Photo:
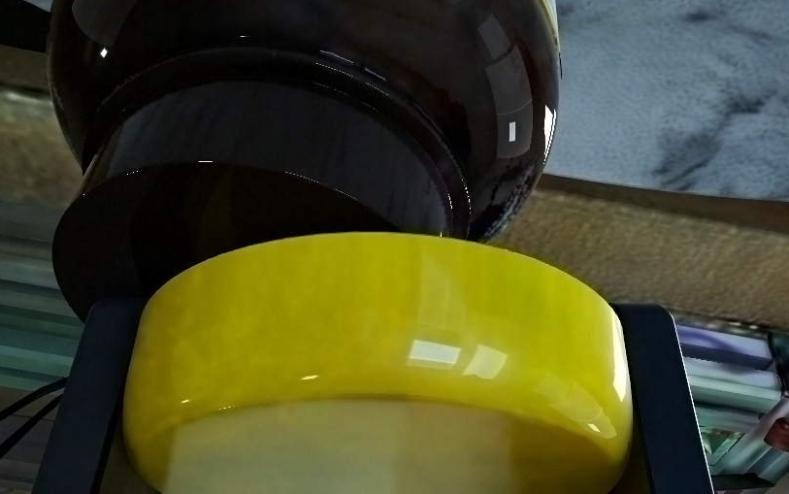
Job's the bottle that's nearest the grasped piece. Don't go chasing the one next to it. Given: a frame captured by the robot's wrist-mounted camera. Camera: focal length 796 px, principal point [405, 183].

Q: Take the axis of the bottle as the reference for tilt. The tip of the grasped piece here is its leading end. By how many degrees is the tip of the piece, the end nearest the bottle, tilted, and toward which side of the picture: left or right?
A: 6° to the left

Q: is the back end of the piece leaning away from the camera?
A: yes

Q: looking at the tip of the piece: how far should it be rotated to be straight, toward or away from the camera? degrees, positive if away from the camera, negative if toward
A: +9°

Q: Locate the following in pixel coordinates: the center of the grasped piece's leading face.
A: [382, 355]

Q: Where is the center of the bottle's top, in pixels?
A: [250, 306]

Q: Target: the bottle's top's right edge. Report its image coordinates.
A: [443, 341]

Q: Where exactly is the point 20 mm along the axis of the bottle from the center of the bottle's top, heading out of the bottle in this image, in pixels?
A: [208, 457]

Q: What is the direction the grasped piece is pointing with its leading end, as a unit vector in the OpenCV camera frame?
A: [0.02, -0.81, 0.59]

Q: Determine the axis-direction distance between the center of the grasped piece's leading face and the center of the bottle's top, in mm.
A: 5 mm

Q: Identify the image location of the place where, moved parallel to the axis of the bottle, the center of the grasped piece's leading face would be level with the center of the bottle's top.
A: [386, 321]

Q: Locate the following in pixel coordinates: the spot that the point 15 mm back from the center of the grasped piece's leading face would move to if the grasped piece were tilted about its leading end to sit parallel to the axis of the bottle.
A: [367, 476]

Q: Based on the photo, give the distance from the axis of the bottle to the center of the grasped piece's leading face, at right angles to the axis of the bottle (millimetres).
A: 17 mm
